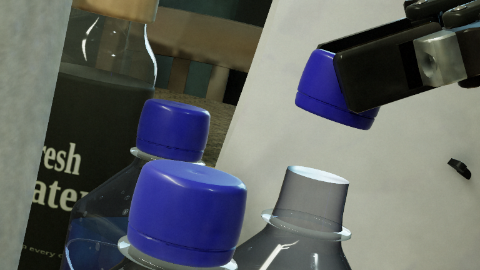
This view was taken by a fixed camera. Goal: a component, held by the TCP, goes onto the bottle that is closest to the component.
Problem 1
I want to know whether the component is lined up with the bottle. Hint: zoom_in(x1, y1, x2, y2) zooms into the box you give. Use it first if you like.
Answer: zoom_in(230, 80, 370, 220)
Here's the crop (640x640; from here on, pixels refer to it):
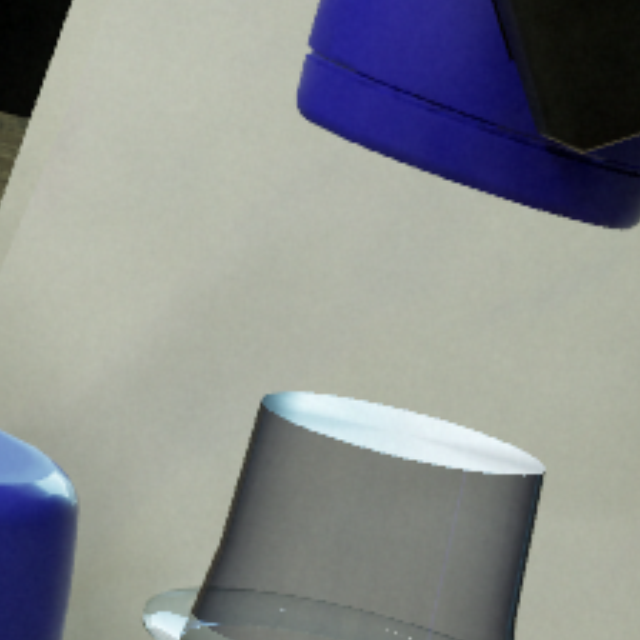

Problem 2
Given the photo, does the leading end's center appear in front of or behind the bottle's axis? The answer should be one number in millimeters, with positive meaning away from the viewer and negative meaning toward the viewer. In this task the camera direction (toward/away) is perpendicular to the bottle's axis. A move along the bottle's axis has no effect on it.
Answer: +8.2

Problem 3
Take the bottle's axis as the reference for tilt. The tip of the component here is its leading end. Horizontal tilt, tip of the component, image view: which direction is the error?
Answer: Left

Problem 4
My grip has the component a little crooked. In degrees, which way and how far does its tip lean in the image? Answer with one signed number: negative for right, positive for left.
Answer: 6°
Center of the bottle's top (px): (403, 432)
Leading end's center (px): (464, 169)
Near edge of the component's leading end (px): (460, 185)
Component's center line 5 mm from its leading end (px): (485, 110)
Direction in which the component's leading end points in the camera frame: [-0.32, 0.94, 0.14]
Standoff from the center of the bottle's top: 20.4 mm
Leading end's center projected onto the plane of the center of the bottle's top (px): (404, 416)
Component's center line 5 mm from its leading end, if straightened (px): (479, 108)
